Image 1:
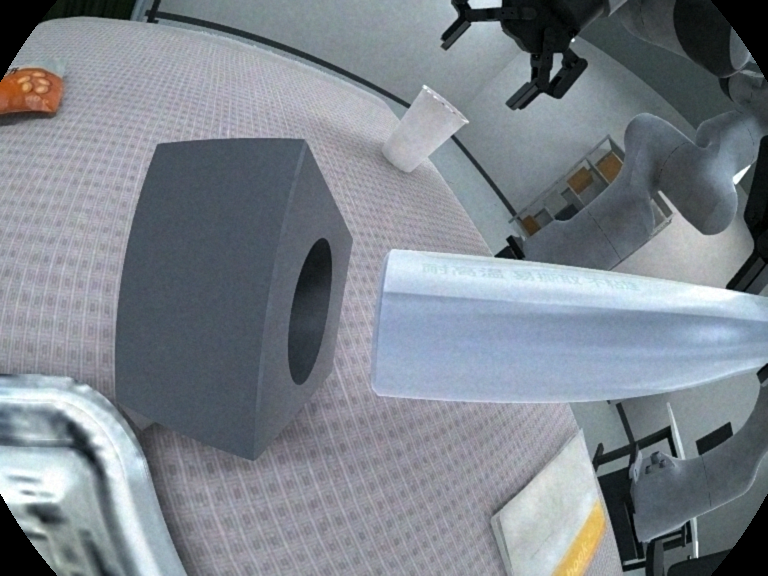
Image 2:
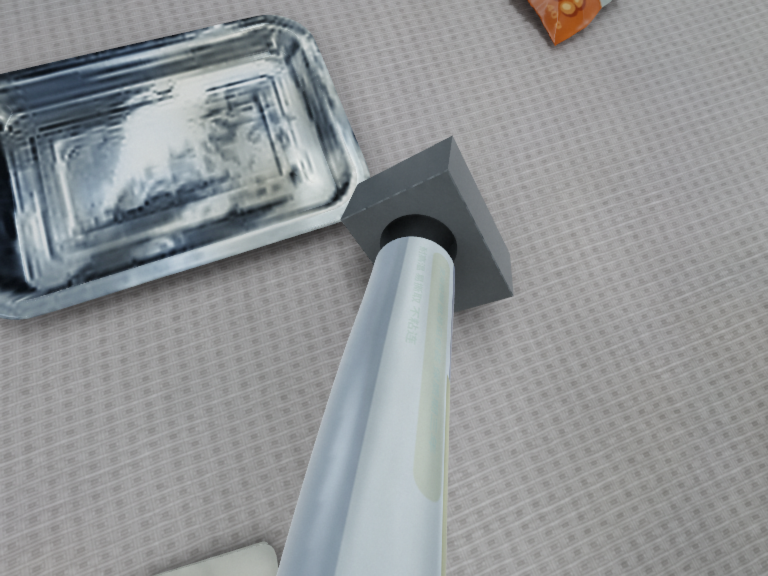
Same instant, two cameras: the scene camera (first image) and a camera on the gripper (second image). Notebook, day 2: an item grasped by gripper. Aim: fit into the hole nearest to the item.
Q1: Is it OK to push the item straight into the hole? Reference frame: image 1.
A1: Not yet. Swing the item's tail end 4° down in the image and 4° away from the camera, pivoting on its leading end. Then slide it straight in.
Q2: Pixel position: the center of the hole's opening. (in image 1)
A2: (313, 311)
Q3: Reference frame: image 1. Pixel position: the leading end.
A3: (380, 321)
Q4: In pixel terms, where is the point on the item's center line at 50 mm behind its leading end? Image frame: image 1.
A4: (556, 332)
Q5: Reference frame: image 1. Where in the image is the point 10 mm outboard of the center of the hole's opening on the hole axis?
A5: (350, 317)
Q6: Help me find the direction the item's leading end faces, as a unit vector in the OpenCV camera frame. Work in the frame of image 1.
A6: [-0.99, -0.07, 0.08]
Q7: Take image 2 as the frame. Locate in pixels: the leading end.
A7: (414, 269)
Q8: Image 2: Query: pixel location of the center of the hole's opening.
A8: (418, 247)
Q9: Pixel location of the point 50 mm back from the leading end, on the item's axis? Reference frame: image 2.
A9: (402, 343)
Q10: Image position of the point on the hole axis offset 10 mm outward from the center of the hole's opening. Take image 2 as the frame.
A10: (415, 259)
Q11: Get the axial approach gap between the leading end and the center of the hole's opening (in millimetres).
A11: 18 mm
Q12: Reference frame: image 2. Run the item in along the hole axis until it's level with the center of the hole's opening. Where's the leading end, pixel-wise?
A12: (418, 247)
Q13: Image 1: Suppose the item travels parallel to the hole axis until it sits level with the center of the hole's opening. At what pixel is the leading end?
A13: (314, 310)
